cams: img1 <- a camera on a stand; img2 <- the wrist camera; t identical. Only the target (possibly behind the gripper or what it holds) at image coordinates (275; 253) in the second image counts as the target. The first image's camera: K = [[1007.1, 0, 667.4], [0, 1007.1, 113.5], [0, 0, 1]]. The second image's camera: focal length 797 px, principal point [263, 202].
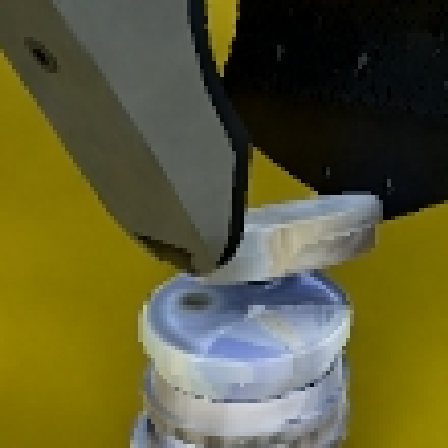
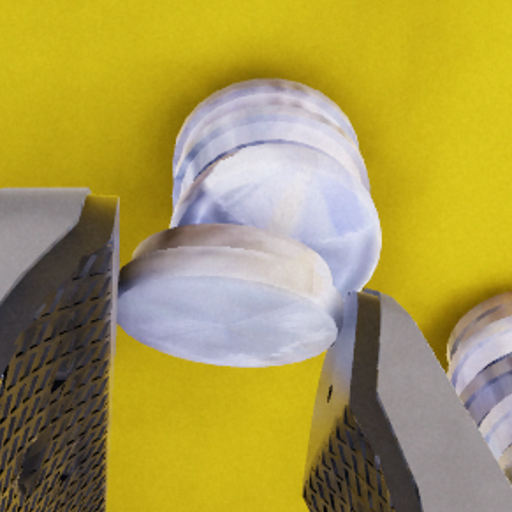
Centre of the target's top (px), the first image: [251, 304]
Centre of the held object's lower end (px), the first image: [288, 260]
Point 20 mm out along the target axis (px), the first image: [260, 167]
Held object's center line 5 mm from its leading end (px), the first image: [282, 224]
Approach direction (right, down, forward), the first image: [-0.20, 0.92, 0.33]
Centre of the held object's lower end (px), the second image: [231, 274]
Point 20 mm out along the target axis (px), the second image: [282, 376]
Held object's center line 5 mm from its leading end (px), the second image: [226, 314]
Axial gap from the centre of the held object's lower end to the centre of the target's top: 4.9 mm
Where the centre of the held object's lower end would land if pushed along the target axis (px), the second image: [231, 247]
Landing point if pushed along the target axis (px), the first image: [285, 291]
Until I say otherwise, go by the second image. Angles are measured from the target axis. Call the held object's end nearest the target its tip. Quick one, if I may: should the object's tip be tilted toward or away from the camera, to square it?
Away
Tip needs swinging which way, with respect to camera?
Away from the camera.
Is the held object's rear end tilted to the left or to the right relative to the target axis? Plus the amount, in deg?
6.1 degrees left
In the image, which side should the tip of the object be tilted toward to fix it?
Left
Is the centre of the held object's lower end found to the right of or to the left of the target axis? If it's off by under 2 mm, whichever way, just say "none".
Left
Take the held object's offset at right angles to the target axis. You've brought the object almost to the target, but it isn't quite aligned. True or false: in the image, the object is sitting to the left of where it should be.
True
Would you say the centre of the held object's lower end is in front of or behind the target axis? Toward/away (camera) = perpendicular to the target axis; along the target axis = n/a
In front
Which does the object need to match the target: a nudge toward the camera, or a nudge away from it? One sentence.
It needs a nudge away from the camera.
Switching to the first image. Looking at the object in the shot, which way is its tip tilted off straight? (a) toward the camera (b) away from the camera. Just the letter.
a
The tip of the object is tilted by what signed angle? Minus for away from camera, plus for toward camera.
+20.5°
